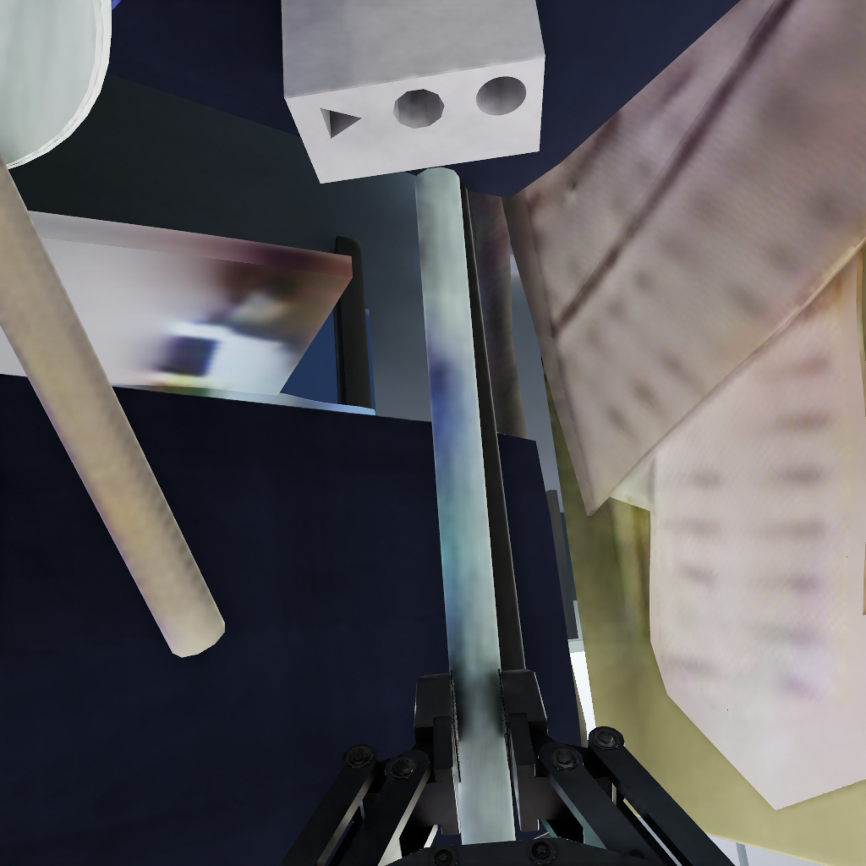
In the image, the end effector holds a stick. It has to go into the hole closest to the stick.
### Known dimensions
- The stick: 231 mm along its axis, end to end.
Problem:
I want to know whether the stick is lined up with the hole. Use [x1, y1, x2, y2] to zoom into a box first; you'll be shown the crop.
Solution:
[320, 70, 610, 360]
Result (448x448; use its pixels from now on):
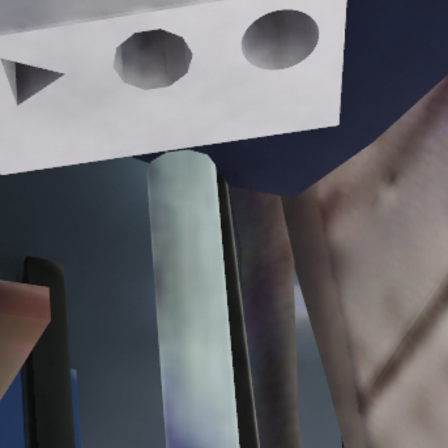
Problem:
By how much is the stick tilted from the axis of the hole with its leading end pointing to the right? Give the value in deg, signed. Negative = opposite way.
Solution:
1
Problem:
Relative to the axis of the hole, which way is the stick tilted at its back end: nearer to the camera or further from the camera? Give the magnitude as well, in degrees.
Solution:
7° further
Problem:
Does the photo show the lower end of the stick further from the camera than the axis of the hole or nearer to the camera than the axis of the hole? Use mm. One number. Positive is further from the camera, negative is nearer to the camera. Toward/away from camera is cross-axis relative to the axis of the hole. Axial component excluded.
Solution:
4.6
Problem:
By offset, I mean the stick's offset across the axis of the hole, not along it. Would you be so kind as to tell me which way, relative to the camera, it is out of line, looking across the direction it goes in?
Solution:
Away from the camera
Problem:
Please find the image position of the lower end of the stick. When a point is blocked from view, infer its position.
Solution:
(180, 169)
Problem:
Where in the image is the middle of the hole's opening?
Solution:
(152, 60)
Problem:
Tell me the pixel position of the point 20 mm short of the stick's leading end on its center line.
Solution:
(188, 268)
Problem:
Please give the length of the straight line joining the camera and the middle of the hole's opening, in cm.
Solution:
22.0 cm
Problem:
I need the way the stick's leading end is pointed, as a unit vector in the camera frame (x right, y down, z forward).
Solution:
[-0.07, -0.98, 0.18]
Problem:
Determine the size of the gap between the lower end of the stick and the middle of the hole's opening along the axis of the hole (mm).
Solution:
21.4
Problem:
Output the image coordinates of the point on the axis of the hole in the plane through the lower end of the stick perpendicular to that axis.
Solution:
(162, 155)
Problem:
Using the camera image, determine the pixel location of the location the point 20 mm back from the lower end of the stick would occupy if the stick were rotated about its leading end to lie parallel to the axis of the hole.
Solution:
(190, 262)
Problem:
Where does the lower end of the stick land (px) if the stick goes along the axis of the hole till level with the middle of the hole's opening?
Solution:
(170, 76)
